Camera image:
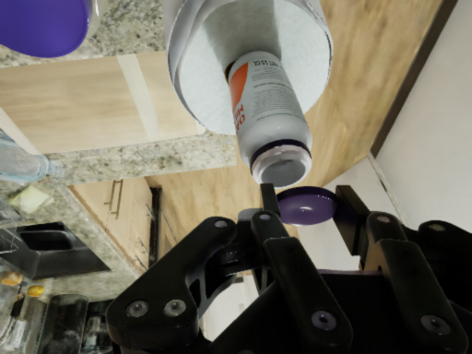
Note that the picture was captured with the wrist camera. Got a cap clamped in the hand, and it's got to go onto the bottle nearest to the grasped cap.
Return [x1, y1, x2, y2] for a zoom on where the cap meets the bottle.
[240, 120, 360, 240]
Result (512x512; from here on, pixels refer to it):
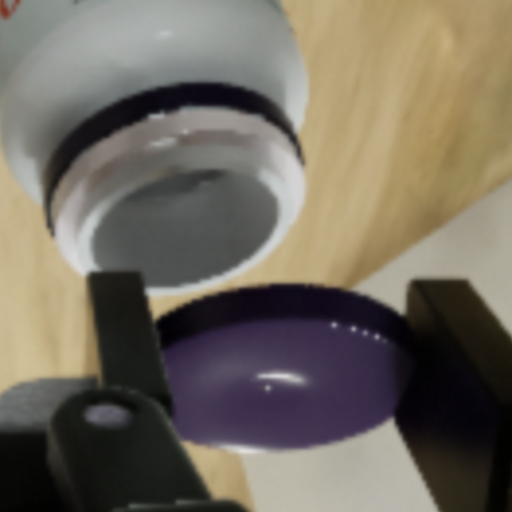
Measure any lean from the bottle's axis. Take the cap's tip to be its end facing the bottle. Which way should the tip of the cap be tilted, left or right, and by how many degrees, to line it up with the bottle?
Left, 10 degrees
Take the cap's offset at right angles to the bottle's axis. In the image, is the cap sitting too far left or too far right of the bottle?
Right
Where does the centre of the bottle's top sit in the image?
(185, 234)
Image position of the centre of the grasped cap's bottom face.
(269, 359)
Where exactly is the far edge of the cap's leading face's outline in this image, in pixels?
(286, 421)
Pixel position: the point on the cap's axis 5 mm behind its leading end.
(273, 392)
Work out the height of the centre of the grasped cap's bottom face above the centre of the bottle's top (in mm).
23.2 mm
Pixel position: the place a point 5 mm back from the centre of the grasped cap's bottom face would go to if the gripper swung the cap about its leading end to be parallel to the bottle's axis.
(279, 391)
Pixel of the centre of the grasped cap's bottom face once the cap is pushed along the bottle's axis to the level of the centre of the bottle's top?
(228, 224)
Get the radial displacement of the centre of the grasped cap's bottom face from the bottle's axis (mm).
6.3 mm
